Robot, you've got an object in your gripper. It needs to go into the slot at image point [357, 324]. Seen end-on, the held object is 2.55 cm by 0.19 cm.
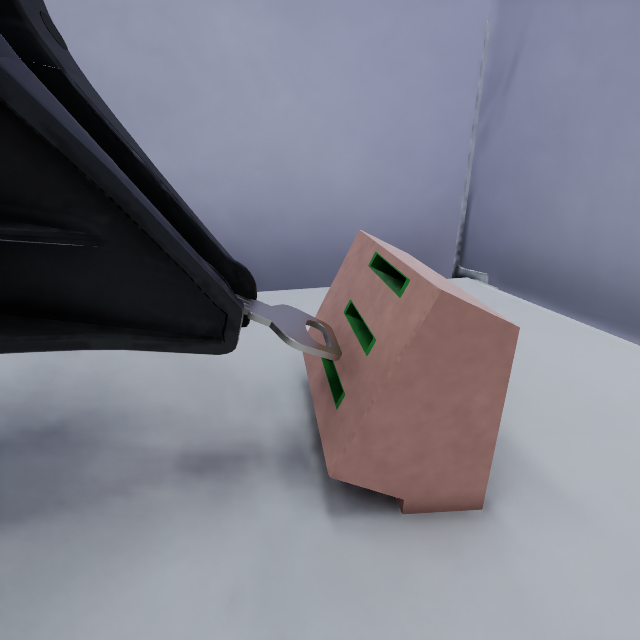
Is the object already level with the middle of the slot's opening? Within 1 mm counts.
No

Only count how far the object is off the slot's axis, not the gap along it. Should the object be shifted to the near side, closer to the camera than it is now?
No

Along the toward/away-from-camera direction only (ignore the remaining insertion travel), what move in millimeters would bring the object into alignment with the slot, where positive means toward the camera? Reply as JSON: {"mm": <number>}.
{"mm": -3}
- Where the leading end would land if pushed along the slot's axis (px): (351, 349)

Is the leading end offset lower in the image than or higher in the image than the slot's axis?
Lower

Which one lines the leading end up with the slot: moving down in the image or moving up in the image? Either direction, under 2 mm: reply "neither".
Up
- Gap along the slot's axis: 5 mm
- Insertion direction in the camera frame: [0.89, 0.37, 0.27]
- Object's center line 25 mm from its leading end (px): (250, 308)
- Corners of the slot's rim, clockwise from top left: (351, 301), (373, 337), (365, 351), (345, 313)
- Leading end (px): (335, 342)
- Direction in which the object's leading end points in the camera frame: [0.89, 0.37, 0.28]
